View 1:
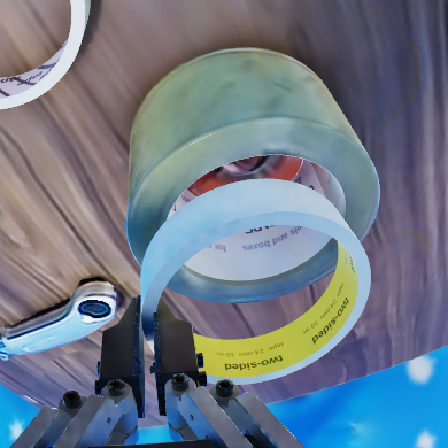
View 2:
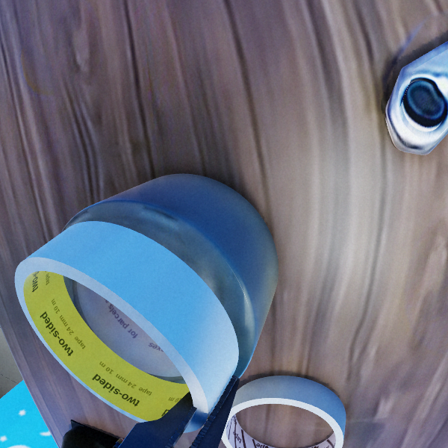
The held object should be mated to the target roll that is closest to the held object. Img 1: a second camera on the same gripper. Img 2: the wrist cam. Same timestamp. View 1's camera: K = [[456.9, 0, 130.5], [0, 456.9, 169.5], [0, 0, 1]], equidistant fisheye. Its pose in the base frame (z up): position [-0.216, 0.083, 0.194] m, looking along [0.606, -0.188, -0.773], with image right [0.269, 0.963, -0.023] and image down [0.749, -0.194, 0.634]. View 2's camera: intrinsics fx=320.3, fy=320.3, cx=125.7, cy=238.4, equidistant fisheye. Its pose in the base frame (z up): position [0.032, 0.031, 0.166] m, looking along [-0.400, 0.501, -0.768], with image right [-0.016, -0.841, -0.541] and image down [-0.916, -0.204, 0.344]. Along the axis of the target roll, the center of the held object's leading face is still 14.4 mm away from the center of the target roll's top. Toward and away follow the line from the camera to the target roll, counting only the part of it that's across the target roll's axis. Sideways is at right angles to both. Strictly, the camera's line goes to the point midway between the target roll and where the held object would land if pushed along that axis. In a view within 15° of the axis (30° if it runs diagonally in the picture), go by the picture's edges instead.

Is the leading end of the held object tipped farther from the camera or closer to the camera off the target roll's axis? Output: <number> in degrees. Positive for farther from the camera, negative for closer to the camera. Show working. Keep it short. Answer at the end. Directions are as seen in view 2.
If it were straight, the held object would be seen about 48° from end-on
It's seen about 61° from end-on
Its rear end leans 61 - 48 = 13° farther from the camera, so its leading end points closer to the camera
=> -13
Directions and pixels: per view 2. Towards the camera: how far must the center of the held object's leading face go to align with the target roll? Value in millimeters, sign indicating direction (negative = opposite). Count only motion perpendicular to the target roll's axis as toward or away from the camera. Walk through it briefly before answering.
View 2: leading end at [133, 319], target roll at [136, 317]
View 1: leading end at [249, 275], target roll at [257, 230]
Let g be the gap along the axis, d the offset away from view 2's camera, and s the offset to the right in view 2
s ≈ -0.3 mm
In view 2 it looks 1.5 mm out along the axis: 0.73 g + 0.68 d = 1.5
In view 1 it looks 17.9 mm out along the axis: 0.75 g - 0.52 d - 0.41 s = 17.9
Solving: g = 14.5 mm, d = -13.3 mm
=> -13.3
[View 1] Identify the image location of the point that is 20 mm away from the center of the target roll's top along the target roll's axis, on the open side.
[266, 266]
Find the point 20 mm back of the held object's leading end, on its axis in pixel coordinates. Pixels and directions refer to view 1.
[259, 306]
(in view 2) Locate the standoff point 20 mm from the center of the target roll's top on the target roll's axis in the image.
[113, 340]
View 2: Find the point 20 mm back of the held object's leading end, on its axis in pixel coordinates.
[104, 351]
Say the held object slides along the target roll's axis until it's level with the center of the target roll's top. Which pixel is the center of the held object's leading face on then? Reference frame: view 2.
[150, 302]
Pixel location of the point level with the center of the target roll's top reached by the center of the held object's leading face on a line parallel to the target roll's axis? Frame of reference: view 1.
[244, 250]
